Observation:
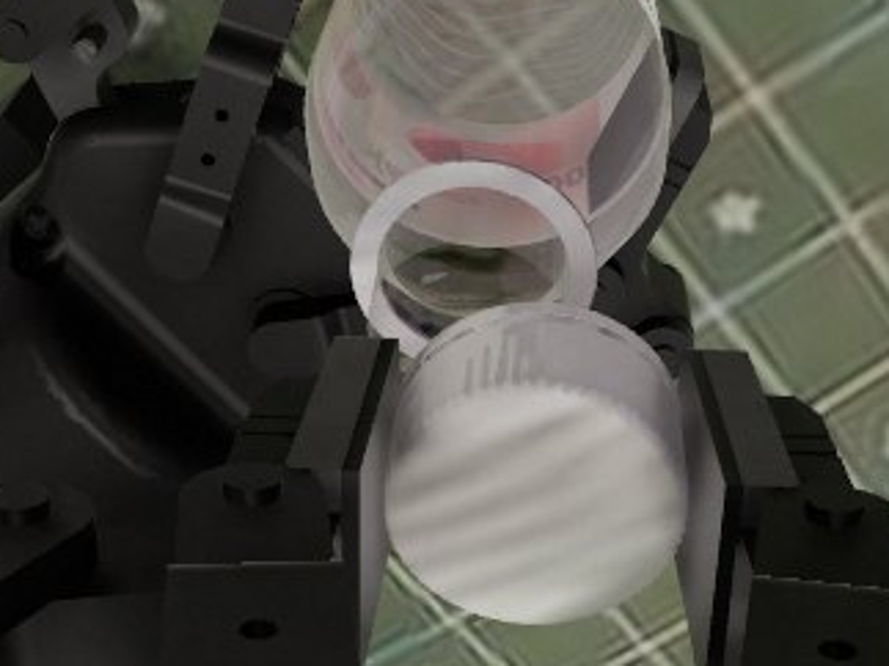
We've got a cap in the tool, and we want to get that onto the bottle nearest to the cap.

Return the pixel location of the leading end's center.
[537, 424]

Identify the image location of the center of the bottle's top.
[473, 272]

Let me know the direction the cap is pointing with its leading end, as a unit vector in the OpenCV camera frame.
[0.07, -0.49, 0.87]

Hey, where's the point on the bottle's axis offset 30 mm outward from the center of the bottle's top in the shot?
[462, 401]

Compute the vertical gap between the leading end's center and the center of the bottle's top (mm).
43 mm

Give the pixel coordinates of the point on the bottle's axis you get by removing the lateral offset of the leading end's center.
[456, 466]

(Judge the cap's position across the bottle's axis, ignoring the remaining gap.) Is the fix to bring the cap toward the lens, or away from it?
Away from the lens, 6 mm.

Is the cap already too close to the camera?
Yes

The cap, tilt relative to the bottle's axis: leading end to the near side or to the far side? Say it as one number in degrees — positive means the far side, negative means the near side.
1
